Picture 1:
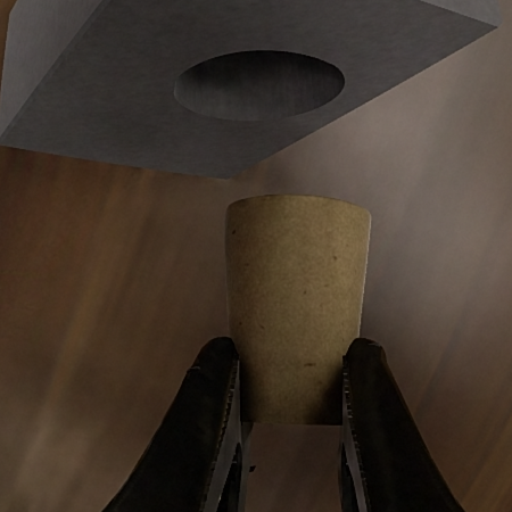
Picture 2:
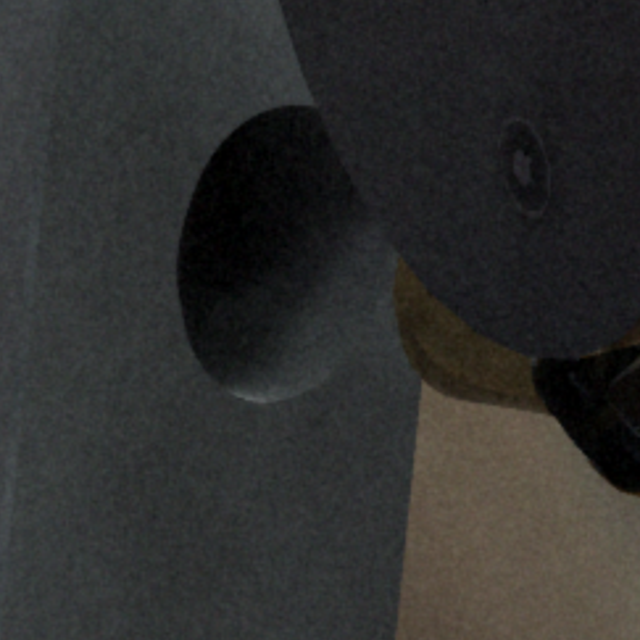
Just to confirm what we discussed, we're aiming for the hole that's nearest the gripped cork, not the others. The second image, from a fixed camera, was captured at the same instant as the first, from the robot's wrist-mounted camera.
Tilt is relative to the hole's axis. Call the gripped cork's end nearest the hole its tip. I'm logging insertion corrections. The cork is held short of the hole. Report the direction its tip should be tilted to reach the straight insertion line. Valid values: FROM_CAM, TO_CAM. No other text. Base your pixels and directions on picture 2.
TO_CAM
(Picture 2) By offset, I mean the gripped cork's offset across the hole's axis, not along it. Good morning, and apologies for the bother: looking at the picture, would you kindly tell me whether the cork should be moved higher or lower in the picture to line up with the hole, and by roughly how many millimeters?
Lower, by 1.4 mm
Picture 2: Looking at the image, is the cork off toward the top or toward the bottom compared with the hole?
It's off toward the top of the image.
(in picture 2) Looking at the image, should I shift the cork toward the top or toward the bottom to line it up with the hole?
Shift it toward the bottom of the image.
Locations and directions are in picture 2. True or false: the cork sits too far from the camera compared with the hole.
True
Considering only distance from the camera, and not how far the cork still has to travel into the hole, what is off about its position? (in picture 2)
It is too far from the camera
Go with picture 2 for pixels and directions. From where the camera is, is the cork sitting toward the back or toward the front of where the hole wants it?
back
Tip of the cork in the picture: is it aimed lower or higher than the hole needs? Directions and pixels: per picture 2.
higher
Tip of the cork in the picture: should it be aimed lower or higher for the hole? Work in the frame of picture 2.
lower
